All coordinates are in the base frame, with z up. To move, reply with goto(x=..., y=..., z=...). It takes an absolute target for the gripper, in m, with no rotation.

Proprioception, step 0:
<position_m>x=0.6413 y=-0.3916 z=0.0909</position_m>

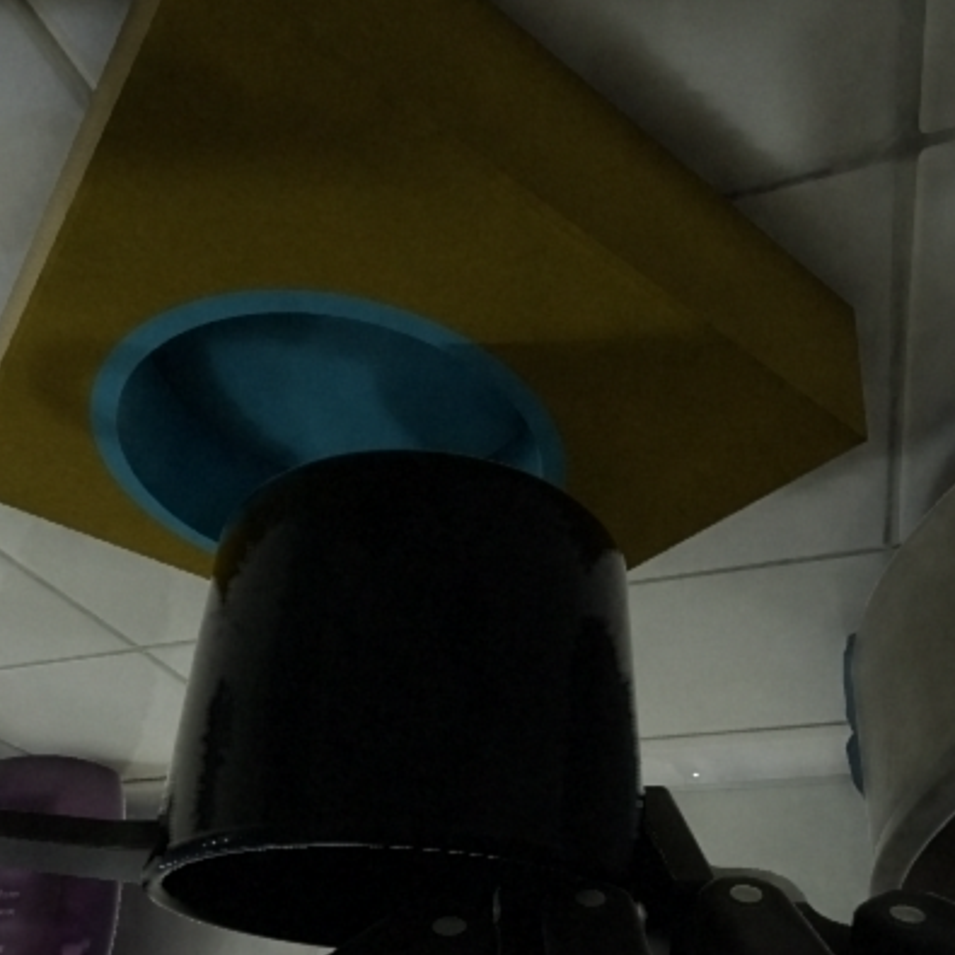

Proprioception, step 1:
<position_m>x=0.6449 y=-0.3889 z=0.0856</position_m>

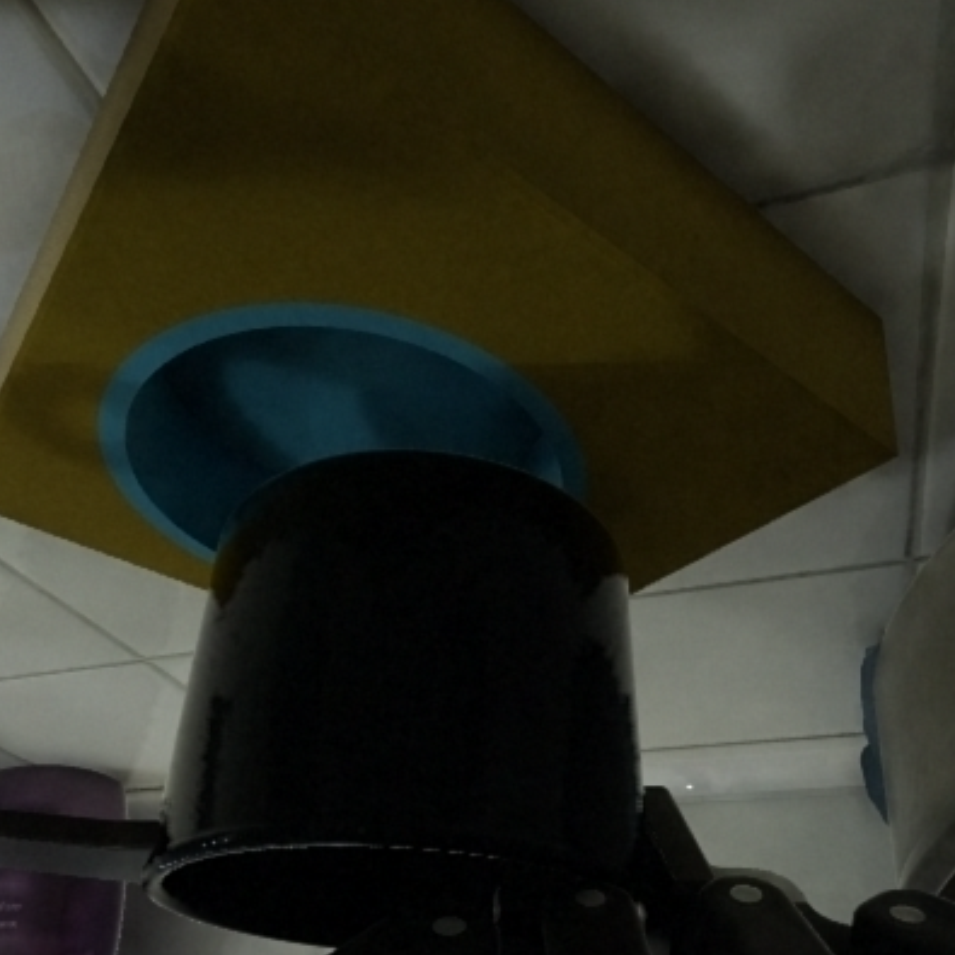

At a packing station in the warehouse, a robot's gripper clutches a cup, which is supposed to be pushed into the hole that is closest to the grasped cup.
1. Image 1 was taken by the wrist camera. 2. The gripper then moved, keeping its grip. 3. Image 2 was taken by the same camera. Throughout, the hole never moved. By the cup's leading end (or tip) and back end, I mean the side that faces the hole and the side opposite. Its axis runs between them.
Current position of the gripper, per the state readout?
x=0.6449 y=-0.3889 z=0.0856
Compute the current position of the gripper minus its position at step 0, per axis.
x=0.0036 y=0.0027 z=-0.0053
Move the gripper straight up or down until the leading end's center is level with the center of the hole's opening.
goto(x=0.6449, y=-0.3889, z=0.0727)
